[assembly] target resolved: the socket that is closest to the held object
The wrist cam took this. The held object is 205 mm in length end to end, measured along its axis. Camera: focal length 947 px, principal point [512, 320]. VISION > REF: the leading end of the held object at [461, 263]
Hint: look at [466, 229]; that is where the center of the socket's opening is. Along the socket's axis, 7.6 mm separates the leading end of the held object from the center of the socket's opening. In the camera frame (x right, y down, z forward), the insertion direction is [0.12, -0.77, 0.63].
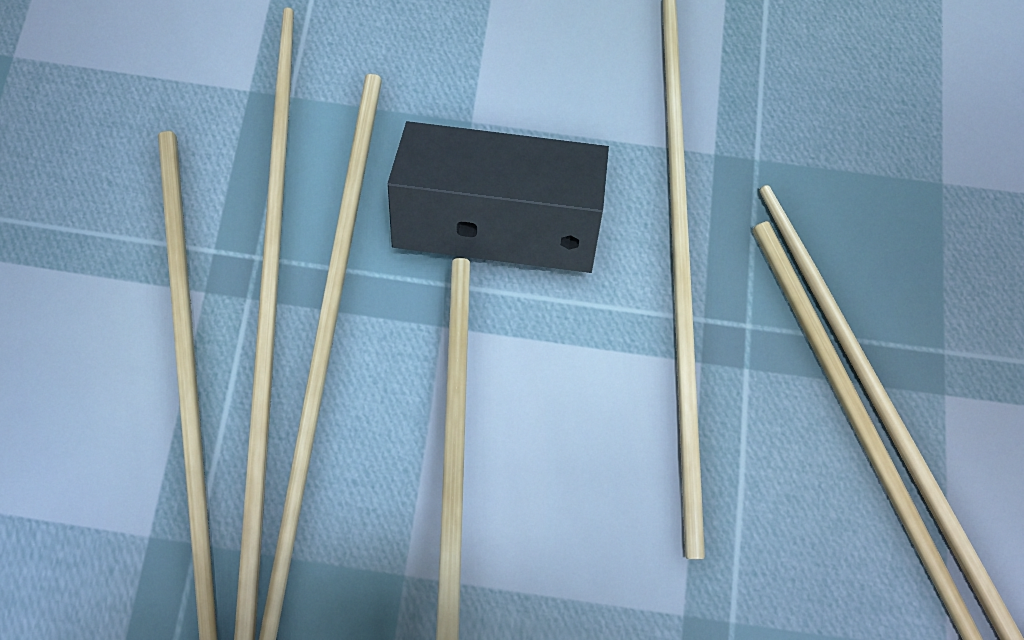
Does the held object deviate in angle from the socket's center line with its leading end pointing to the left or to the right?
left

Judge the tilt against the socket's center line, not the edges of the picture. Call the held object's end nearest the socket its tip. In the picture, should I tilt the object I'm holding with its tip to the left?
No

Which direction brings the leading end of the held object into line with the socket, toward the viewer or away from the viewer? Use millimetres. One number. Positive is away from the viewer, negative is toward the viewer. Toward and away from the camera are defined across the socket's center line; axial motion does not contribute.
-6.3

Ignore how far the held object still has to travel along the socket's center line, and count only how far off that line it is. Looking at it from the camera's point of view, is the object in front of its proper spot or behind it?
behind

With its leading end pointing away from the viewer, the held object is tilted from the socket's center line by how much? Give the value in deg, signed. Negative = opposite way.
1

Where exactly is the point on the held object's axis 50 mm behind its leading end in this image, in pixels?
[455, 408]

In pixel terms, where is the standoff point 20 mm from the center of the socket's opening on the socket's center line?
[455, 281]

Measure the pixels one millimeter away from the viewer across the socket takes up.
2.4

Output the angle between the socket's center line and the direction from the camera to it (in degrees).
46°

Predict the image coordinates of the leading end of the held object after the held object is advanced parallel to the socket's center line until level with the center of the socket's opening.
[465, 244]

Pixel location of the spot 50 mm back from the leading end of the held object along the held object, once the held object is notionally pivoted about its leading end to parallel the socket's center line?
[430, 407]
